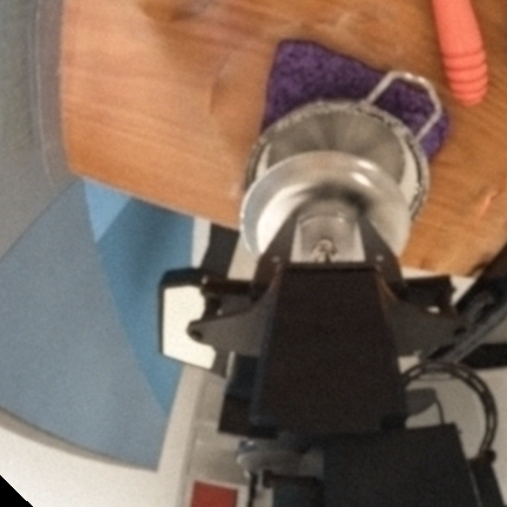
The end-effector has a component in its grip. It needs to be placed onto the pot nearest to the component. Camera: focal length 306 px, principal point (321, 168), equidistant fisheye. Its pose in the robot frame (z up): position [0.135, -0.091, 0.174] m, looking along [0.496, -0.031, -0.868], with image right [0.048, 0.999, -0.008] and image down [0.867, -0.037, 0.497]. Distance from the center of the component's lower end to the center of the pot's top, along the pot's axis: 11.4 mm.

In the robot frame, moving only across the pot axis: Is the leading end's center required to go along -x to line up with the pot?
Yes

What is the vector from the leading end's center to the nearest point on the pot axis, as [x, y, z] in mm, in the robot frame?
[-18.0, 7.3, 0.0]

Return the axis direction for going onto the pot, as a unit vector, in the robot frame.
[0.00, 0.00, -1.00]

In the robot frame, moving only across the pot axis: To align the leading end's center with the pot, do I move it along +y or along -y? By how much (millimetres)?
+y, 7.3 mm

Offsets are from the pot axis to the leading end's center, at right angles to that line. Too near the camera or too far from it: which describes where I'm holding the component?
Too far from it.

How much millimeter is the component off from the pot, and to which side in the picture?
7.1 mm to the left

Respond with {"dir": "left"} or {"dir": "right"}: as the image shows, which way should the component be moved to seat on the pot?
{"dir": "right"}

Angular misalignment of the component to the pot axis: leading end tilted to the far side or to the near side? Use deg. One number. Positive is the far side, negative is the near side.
6

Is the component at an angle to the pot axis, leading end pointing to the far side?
Yes

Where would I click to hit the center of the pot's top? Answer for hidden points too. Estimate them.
(336, 193)

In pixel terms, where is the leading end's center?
(324, 231)

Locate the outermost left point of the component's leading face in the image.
(241, 232)

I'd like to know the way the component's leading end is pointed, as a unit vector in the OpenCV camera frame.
[0.01, -0.40, 0.91]

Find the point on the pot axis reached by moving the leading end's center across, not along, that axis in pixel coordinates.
(337, 205)

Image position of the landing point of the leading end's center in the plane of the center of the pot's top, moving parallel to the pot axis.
(324, 219)

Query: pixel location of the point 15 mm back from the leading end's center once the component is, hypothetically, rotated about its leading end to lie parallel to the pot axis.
(325, 250)
